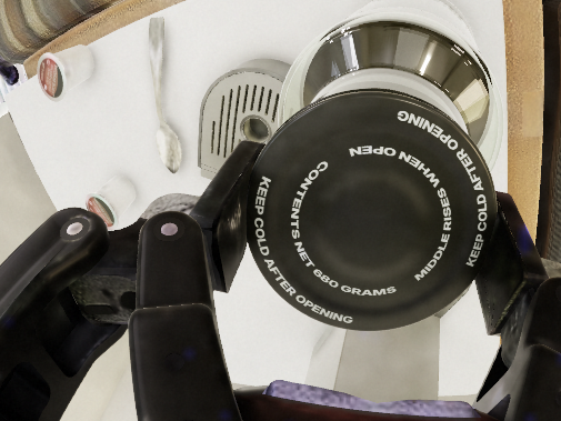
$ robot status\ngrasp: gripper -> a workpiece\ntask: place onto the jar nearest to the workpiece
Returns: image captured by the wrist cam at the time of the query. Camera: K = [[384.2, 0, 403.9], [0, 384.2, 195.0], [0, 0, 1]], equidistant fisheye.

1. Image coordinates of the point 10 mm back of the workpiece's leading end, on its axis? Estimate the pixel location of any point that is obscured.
x=371, y=227

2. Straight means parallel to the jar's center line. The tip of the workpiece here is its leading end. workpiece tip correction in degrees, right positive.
5.8

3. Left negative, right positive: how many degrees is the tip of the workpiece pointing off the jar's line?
-5.8°

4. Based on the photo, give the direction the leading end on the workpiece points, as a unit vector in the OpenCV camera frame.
[-0.11, -0.29, 0.95]

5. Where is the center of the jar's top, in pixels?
x=377, y=172

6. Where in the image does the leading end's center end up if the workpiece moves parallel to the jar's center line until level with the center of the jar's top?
x=380, y=173

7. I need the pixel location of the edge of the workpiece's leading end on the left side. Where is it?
x=250, y=188

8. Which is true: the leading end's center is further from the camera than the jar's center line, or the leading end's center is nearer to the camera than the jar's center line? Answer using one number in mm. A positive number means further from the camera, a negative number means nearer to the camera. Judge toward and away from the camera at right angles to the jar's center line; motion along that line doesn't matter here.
0.3

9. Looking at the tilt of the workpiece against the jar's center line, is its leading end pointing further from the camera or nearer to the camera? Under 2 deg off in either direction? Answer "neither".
Further

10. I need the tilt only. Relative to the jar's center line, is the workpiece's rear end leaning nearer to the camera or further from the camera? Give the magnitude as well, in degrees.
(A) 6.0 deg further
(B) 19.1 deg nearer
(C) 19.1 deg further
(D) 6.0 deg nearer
B

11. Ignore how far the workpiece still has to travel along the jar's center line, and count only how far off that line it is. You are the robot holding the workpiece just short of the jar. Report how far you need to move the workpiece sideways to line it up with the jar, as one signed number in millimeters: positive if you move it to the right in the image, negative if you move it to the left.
-0.8 mm

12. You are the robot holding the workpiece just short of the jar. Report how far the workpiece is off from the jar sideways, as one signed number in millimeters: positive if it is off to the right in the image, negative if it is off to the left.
+0.8 mm

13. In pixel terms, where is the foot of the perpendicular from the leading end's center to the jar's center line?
x=368, y=212

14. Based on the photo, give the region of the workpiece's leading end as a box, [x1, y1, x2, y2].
[249, 89, 489, 315]

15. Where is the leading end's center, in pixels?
x=370, y=213
